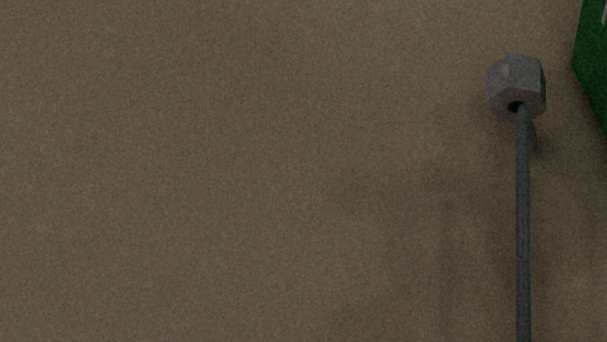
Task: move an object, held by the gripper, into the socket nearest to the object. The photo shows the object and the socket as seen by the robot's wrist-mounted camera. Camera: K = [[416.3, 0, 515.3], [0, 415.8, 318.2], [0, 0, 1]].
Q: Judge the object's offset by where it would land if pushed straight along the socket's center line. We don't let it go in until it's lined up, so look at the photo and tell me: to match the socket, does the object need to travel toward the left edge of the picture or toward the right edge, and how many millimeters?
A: Toward the left edge, 2.3 mm

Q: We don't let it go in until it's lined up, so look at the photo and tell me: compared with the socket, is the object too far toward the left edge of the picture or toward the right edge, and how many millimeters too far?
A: Toward the right edge, 2.3 mm

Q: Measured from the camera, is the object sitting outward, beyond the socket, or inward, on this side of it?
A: Inward

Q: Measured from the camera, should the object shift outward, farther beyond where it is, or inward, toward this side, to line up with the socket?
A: Outward
